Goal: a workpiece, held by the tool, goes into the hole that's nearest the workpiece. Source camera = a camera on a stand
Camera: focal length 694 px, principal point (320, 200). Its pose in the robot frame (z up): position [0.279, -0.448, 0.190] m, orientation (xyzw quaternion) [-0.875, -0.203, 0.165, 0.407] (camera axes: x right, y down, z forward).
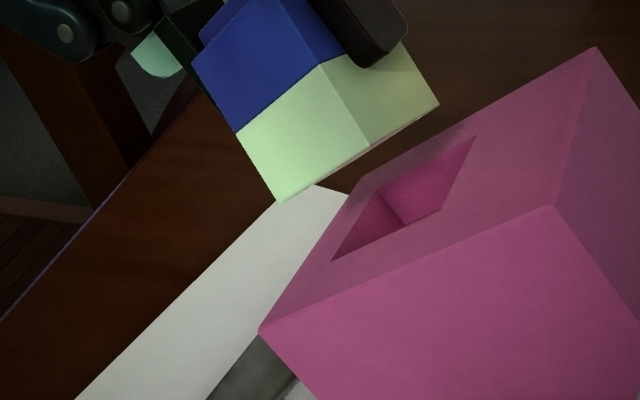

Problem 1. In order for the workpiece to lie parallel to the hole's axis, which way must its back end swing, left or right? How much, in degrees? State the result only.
6.4 deg left
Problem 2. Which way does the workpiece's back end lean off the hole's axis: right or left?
right
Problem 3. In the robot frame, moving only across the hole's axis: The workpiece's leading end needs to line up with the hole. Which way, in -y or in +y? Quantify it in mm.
1 mm -y
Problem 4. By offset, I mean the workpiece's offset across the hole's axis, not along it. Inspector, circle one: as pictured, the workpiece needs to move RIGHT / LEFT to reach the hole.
Right
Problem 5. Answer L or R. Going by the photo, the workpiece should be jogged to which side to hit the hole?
R
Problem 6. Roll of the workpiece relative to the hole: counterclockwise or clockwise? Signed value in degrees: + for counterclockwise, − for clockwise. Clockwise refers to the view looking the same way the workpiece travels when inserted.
-3.9
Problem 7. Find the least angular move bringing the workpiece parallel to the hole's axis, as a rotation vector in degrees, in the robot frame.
[11, 4, 8]
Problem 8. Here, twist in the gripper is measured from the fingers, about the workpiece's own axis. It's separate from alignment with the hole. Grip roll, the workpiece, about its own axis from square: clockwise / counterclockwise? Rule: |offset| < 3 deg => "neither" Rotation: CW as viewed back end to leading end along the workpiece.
clockwise
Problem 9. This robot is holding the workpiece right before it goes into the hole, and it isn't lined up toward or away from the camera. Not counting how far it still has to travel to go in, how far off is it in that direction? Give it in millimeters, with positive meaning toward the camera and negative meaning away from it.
-2 mm
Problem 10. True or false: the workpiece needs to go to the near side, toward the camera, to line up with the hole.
True
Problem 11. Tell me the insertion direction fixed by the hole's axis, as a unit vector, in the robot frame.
[0.61, 0.00, -0.79]
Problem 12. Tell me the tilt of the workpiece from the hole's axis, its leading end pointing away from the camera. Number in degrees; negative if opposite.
-12.5
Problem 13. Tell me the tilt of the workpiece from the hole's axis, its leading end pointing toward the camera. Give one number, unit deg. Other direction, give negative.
+12.5
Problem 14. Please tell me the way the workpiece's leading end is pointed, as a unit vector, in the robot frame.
[0.64, -0.23, -0.73]
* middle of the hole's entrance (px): (404, 197)
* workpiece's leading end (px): (360, 154)
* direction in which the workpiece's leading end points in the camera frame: [0.53, 0.85, 0.01]
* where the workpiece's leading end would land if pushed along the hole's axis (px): (396, 200)
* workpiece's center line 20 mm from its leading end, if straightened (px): (306, 87)
